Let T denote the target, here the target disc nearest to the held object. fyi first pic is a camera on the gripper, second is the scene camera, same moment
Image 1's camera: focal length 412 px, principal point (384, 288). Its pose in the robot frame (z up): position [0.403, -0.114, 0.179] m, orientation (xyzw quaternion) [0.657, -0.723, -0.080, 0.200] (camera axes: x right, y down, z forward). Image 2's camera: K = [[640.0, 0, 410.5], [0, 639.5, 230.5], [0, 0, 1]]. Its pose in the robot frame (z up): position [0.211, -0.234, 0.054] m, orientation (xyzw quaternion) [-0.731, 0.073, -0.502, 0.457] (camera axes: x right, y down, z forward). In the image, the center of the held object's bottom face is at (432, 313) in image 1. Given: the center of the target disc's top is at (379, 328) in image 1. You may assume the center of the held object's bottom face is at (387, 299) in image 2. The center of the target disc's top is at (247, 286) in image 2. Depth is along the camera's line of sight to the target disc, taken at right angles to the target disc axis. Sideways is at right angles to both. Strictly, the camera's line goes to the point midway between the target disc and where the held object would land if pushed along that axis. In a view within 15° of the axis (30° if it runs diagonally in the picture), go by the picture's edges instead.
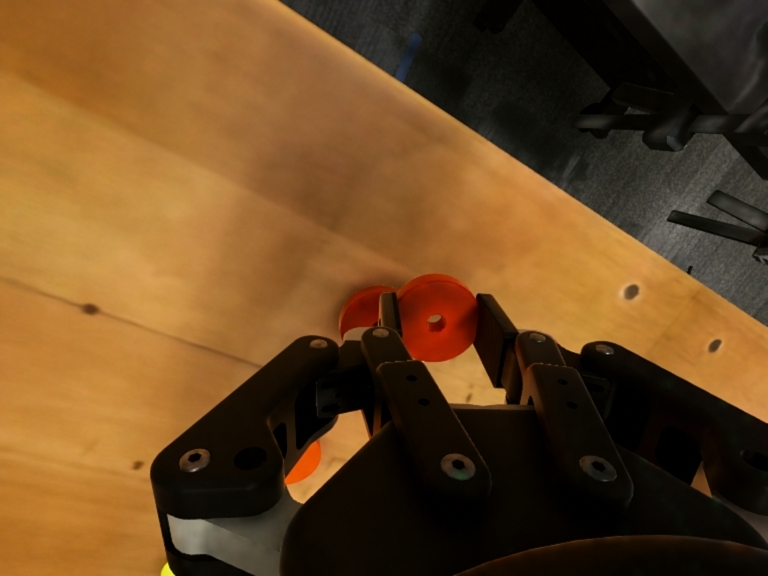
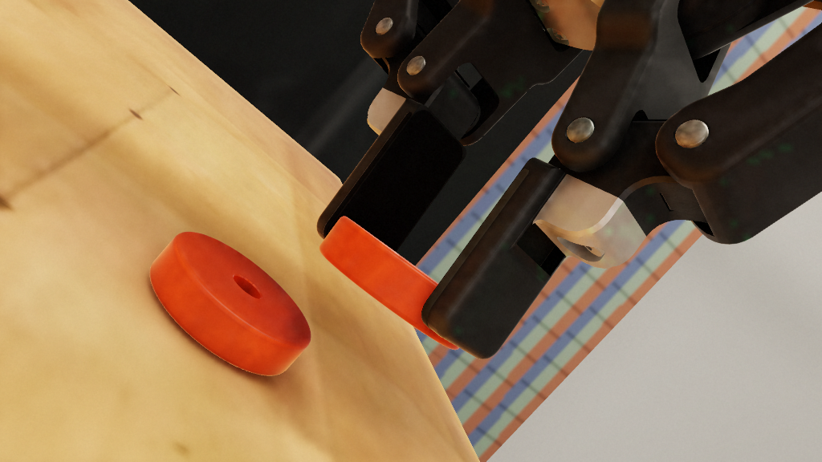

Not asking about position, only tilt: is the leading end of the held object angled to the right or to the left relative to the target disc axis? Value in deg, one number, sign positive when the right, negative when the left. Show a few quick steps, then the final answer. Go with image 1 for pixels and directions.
Leading end at (432, 313)
10 mm back along its center line: (436, 324)
If it were straight, that would be at (440, 324)
The difference has a component of 3.2 px to the left
At about 2.5 px/mm, that's 3.2 / 2.5 = 1.3 mm
Its tail end leans asin(1.3 / 10) = 7° that way, so its leading end points to the right
Answer: 7
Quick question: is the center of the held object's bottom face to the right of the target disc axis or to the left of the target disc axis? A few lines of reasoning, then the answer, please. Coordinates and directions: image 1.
Leading end at (432, 313), target disc at (379, 328)
Gap along the axis ≈ 18.7 mm
Pushed straight on, it lands at (421, 296)
Its miss has a component of 51.3 px to the right
Scale that way ≈ 2.14 px/mm
Offset = 51.3 / 2.14 = 24.0 mm
Answer: Right
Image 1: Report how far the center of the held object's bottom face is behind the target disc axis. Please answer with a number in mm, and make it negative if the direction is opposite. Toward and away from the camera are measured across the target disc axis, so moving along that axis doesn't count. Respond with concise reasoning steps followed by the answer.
Image 1: leading end at (432, 313), target disc at (379, 328)
Image 2: leading end at (387, 299), target disc at (247, 286)
Let g be the gap along the axis, d the offset away from image 1's camera, and s the offset to the right in image 1
s ≈ 24.0 mm
In image 1 it looks 2.2 mm out along the axis: 0.5 g + 0.86 d - 0.11 s = 2.2
In image 2 it looks 16.5 mm out along the axis: 0.95 g - 0.28 d - 0.12 s = 16.5
Solving: g = 18.8 mm, d = -5.3 mm
Answer: -5.3
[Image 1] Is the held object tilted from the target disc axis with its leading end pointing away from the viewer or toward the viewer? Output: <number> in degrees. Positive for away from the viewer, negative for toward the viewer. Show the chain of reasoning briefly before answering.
If it were straight, the held object would be seen about 31° from end-on
It's seen about 26° from end-on
Its tail end leans 31 - 26 = 5° toward the viewer, so its leading end points away from the viewer
Answer: 5
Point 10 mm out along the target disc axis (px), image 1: (383, 338)
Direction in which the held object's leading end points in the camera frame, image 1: [-0.03, -0.36, 0.93]
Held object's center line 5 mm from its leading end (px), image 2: (400, 280)
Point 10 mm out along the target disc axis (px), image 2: (277, 252)
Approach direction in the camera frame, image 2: [-0.67, 0.74, 0.08]
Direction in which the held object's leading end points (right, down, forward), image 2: [-0.59, 0.81, -0.03]
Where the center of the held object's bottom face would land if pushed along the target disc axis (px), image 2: (329, 362)
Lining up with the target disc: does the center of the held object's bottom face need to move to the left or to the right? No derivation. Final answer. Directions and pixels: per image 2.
Left
